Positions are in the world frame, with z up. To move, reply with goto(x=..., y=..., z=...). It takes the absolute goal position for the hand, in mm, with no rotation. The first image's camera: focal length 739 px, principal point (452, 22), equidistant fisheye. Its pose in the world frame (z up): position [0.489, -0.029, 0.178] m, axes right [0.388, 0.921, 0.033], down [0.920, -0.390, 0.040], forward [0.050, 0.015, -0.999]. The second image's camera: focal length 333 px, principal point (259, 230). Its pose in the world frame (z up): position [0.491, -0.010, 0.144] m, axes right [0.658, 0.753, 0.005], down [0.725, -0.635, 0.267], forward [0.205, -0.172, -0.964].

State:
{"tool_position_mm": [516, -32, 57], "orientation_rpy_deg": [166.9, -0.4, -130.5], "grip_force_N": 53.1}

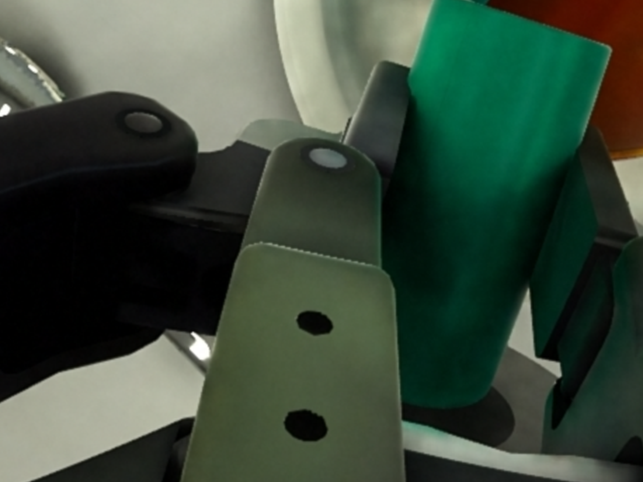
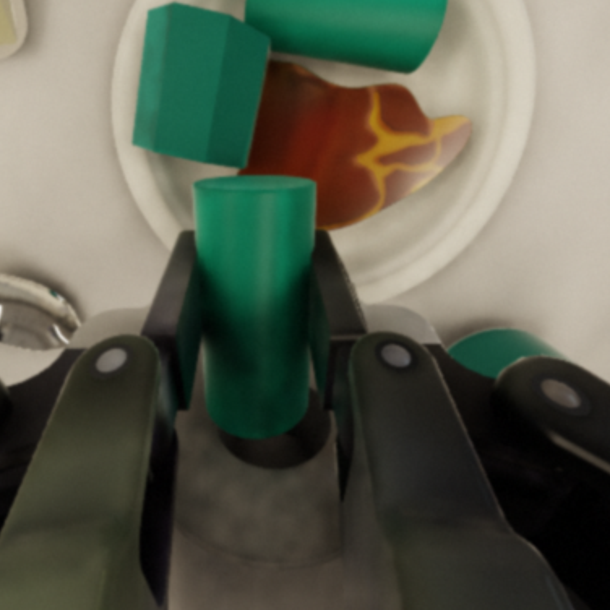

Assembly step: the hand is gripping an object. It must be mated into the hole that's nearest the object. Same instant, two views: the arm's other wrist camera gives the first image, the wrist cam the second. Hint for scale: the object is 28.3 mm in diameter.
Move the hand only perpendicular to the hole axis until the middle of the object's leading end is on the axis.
goto(x=519, y=-29, z=59)
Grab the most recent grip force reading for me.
53.1 N
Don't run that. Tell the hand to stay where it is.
goto(x=516, y=-32, z=57)
